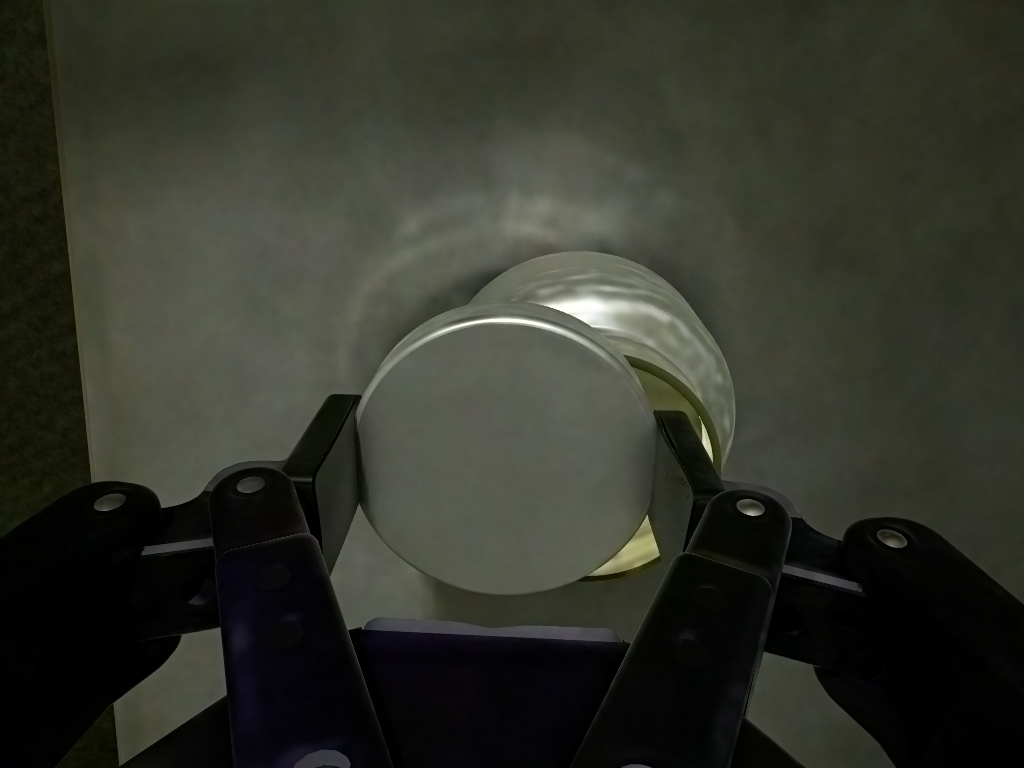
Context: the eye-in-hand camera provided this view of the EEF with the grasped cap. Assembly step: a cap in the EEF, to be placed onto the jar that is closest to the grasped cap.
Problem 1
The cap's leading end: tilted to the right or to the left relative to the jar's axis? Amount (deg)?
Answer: 0 degrees
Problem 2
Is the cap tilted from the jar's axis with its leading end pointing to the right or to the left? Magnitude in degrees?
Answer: 0 degrees
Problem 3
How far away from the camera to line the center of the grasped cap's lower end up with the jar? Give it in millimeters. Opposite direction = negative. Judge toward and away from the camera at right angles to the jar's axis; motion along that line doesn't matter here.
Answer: 11
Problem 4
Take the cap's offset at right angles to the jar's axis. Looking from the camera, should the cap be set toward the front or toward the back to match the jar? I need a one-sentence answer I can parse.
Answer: It should be set toward the back.
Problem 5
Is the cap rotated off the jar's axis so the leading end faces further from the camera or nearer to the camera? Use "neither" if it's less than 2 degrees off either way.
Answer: neither
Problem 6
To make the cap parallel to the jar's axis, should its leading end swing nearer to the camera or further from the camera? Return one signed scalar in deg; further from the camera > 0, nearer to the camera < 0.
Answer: -1
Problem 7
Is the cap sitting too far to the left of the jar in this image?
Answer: Yes
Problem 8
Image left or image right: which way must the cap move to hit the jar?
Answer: Image right
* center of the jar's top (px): (590, 476)
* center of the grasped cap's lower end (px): (506, 441)
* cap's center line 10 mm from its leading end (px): (504, 462)
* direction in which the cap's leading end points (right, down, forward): [0.02, -0.36, 0.93]
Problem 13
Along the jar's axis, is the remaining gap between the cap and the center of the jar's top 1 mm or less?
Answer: yes
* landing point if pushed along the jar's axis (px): (506, 439)
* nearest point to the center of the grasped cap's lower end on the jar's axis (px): (590, 478)
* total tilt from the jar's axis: 1 degree
